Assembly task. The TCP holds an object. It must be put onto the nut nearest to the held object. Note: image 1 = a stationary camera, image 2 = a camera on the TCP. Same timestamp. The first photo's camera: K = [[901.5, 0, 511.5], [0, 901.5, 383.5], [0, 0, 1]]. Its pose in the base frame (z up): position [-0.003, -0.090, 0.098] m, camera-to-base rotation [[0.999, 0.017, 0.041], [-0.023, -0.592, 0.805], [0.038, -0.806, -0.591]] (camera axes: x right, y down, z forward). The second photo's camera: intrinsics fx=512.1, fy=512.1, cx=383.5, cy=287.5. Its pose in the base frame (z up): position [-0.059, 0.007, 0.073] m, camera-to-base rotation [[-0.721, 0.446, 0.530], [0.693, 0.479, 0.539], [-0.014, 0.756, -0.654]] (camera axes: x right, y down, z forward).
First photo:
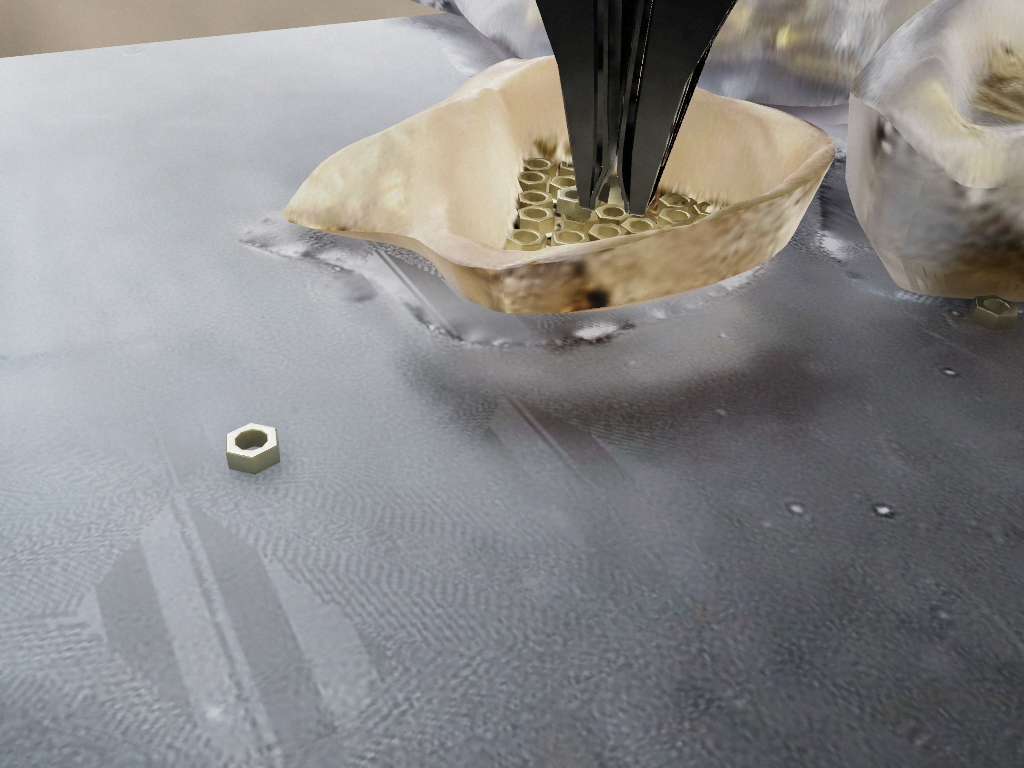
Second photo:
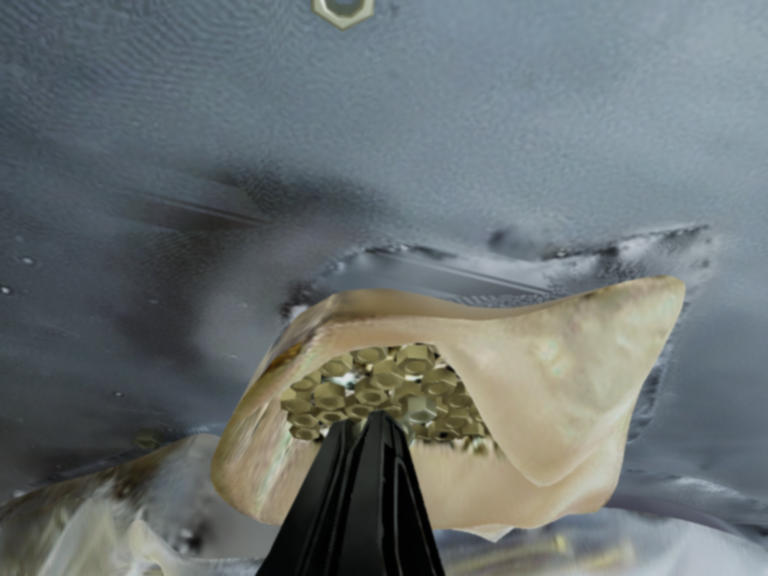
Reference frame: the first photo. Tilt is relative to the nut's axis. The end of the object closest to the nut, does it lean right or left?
It leans left.
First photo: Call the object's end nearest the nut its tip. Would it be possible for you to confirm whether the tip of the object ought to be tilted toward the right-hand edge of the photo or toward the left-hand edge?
It ought to be tilted toward the right-hand edge.
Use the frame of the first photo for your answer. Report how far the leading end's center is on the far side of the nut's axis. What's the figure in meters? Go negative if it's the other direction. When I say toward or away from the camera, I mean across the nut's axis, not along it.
-0.0003
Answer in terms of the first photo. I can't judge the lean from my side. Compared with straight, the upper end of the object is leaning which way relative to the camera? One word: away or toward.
away
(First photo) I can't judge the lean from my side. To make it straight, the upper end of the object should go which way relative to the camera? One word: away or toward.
toward
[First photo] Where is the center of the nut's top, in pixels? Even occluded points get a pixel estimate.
(608,231)
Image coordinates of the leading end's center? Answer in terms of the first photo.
(612,197)
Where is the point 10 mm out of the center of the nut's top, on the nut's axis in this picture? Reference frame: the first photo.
(612,189)
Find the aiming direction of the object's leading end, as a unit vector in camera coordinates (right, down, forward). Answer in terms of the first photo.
[-0.09, 0.83, 0.55]
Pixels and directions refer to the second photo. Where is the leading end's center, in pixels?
(369,427)
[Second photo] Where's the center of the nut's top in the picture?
(371,397)
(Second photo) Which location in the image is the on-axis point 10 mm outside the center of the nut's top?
(370,434)
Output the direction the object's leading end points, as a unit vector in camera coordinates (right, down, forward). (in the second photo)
[0.02, -0.80, 0.60]
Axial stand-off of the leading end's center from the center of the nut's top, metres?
0.0082 m
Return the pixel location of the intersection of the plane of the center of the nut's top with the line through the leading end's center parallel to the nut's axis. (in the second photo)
(370,397)
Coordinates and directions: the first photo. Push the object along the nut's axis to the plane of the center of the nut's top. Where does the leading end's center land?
(608,231)
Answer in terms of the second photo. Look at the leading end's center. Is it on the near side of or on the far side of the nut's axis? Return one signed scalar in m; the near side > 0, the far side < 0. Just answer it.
0.0002
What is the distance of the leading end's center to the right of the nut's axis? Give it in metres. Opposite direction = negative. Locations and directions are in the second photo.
-0.0003
